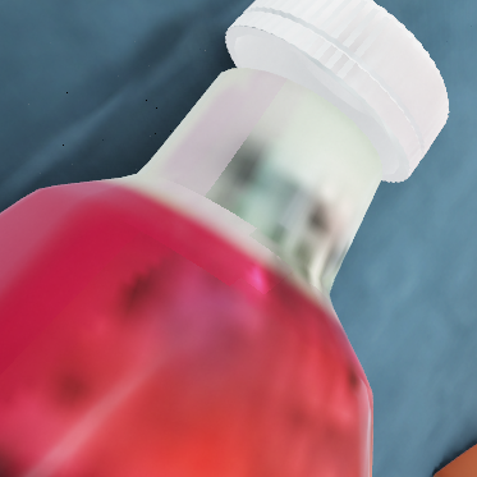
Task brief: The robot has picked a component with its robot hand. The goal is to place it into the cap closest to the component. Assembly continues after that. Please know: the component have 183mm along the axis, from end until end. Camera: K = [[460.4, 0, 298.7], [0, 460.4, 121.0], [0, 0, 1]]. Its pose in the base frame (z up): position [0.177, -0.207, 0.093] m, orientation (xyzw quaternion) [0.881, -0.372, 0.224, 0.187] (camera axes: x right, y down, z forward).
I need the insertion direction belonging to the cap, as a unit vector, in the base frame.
[1.00, 0.00, 0.00]

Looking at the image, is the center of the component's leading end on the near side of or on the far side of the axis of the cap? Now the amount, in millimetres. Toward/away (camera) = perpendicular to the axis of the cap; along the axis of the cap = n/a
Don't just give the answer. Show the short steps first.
Leading end at [296, 133], cap at [313, 109]
Gap along the axis ≈ 4.7 mm
Pushed straight in, it lands at [313, 113]
Its miss has a component of 3.5 px to the far side
Scale that way ≈ 1.66 px/mm
Offset = 3.5 / 1.66 = 2.1 mm
Final answer: far side, 2.1 mm

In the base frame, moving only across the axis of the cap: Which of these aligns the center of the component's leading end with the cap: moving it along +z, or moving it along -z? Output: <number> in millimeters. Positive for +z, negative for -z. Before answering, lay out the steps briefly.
Move right ≈ -0.5 mm, along [0.00, -0.85, 0.52]
Move to the far side ≈ -2.1 mm, along [0.00, -0.52, -0.85]
z: -0.5 × 0.52 + -2.1 × -0.85 = 1.5 mm
Final answer: 1.5

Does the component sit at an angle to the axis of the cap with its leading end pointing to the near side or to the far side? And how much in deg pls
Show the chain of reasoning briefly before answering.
If it were straight, the component would be seen about 77° from end-on
It's seen about 67° from end-on
Its rear end leans 77 - 67 = 10° to the near side, so its leading end points to the far side
Final answer: far side, 10°

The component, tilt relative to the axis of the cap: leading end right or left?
left

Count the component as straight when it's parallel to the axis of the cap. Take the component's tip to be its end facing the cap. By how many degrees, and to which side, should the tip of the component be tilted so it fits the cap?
7° to the right

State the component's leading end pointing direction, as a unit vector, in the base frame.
[0.98, 0.02, -0.20]

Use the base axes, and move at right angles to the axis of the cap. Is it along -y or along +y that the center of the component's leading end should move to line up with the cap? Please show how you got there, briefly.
Move right ≈ -0.5 mm, along [0.00, -0.85, 0.52]
Move to the far side ≈ -2.1 mm, along [0.00, -0.52, -0.85]
y: -0.5 × -0.85 + -2.1 × -0.52 = 1.5 mm
Final answer: +y

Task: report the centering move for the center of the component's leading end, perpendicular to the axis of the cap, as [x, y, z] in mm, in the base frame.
[0.0, 1.5, 1.6]
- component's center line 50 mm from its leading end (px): [105, 433]
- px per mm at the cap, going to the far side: 1.7
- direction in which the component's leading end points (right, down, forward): [0.49, -0.77, 0.41]
